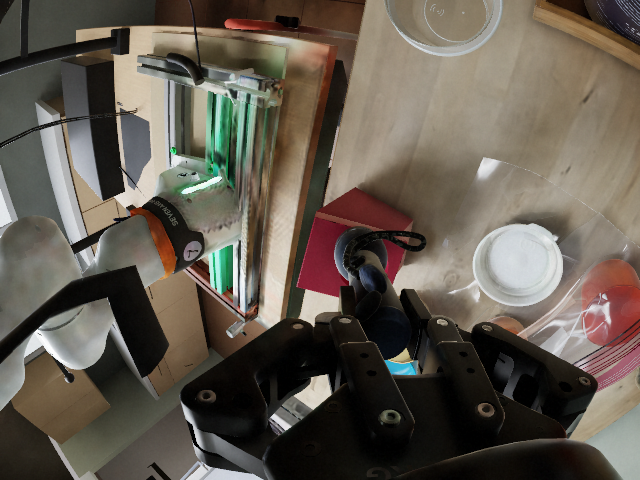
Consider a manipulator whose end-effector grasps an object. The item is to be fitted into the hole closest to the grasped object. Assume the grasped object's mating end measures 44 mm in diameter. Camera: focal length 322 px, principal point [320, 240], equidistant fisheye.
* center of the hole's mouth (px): [363, 266]
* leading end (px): [358, 249]
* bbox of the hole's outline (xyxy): [337, 241, 388, 290]
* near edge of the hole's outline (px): [356, 242]
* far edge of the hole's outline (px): [370, 289]
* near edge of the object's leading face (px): [351, 226]
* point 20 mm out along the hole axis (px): [365, 273]
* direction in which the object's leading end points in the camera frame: [0.03, -0.23, 0.97]
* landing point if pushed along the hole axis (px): [357, 245]

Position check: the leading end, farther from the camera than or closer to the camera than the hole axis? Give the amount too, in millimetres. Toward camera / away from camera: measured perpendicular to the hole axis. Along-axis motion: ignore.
20.5 mm closer
